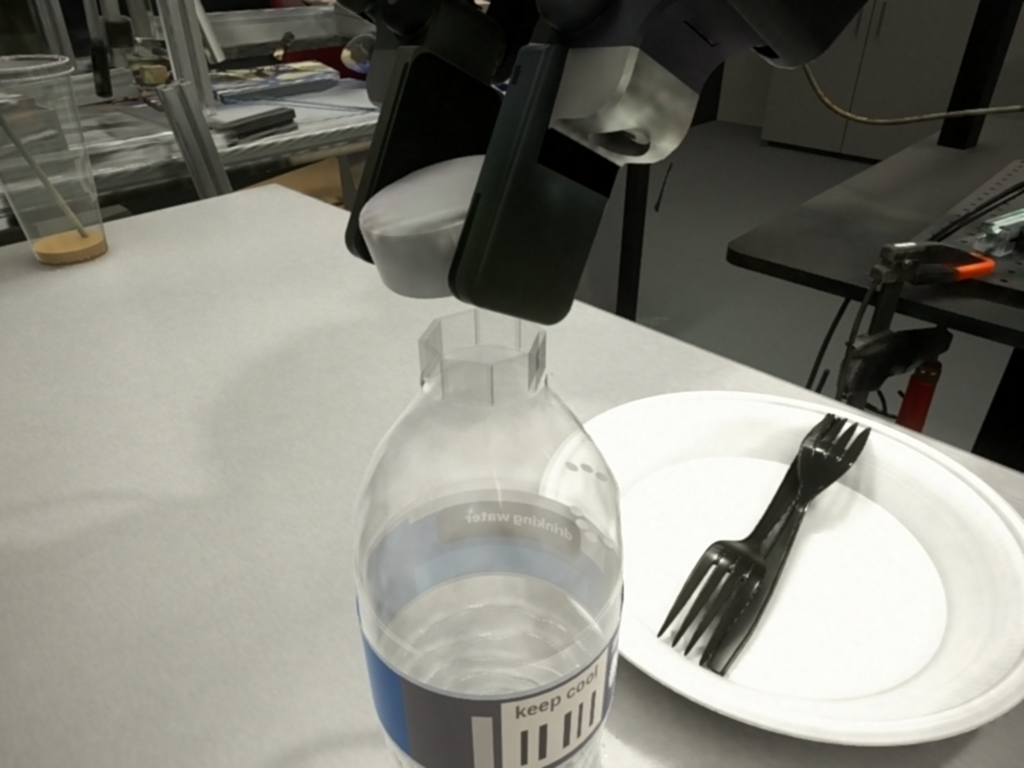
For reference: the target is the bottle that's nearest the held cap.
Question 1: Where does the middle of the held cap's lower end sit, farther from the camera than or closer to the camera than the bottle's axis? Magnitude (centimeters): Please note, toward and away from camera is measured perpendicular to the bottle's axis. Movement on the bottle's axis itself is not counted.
0.18 cm closer

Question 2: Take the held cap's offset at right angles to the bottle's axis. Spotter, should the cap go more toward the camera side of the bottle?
No

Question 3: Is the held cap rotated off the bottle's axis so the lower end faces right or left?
right

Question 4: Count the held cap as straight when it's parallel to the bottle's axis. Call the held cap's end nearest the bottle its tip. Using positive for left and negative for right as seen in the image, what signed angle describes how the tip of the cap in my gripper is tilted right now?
-14°

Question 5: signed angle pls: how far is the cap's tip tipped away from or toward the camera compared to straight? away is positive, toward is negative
+5°
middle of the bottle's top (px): x=482, y=335
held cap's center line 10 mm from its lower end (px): x=446, y=201
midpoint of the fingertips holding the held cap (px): x=447, y=286
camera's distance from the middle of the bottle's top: 13.5 cm
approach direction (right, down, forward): [0.01, 0.85, 0.53]
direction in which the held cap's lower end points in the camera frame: [0.24, 0.77, 0.59]
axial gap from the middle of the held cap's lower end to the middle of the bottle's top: 1.70 cm
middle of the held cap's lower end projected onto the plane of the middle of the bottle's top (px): x=467, y=340
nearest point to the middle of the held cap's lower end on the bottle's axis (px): x=480, y=250
